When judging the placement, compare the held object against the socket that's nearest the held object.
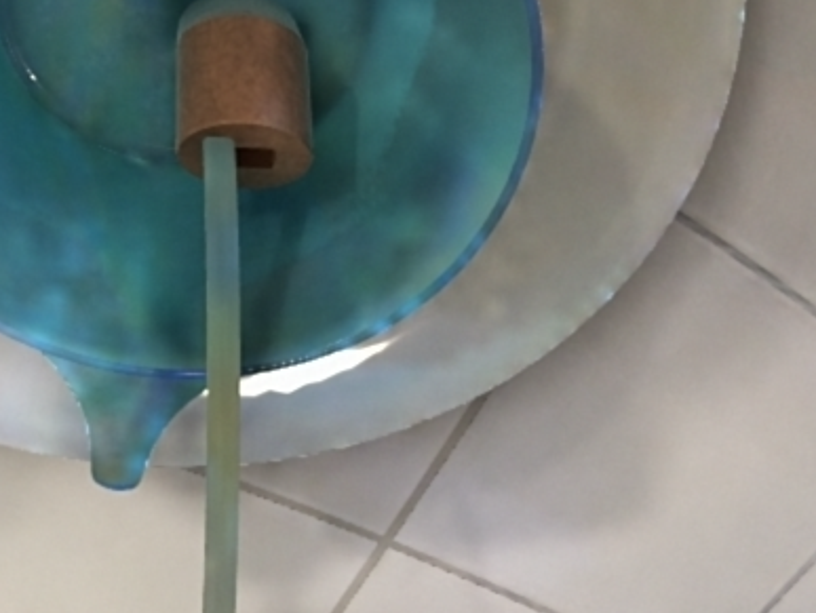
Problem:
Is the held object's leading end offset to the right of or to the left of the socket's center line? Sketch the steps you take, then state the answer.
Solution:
Leading end at (218, 138), socket at (244, 157)
Gap along the axis ≈ 0.7 mm
Pushed straight in, it lands at (218, 135)
Its miss has a component of 25.6 px left
Scale that way ≈ 6.57 px/mm
Offset = 25.6 / 6.57 = 3.9 mm
So: left
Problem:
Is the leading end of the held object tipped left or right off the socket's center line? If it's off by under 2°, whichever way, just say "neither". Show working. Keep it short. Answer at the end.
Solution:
Leading end at (218, 138)
50 mm back along its center line: (220, 457)
If it were straight, that would be at (214, 448)
The difference has a component of 5.4 px right
At about 7.11 px/mm, that's 5.4 / 7.11 = 0.8 mm
Its tail end leans asin(0.8 / 50) = 1° that way, so its leading end points left
So: neither
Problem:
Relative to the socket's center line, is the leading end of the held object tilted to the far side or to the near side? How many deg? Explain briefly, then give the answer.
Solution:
If it were straight, the held object would be seen about 58° from end-on
It's seen about 65° from end-on
Its tail end leans 65 - 58 = 7° to the far side, so its leading end points to the near side
So: near side, 7°
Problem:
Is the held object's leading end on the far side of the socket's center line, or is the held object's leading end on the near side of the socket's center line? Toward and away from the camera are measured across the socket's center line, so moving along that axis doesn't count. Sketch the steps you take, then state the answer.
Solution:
Leading end at (218, 138), socket at (244, 157)
Gap along the axis ≈ 0.7 mm
Pushed straight in, it lands at (218, 135)
Its miss has a component of 21.5 px to the near side
Scale that way ≈ 3.24 px/mm
Offset = 21.5 / 3.24 = 6.6 mm
So: near side
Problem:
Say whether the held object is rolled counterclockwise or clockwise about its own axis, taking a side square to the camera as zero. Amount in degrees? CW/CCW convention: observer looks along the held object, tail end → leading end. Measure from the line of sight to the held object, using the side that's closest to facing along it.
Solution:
Can't tell exactly from this view: somewhere between 13° clockwise and 18° counterclockwise. A closer look or another angle would help.
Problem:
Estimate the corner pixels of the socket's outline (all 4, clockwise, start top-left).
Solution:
(213, 146), (276, 148), (274, 168), (214, 166)
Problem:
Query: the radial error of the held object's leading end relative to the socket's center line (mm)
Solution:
7.7 mm
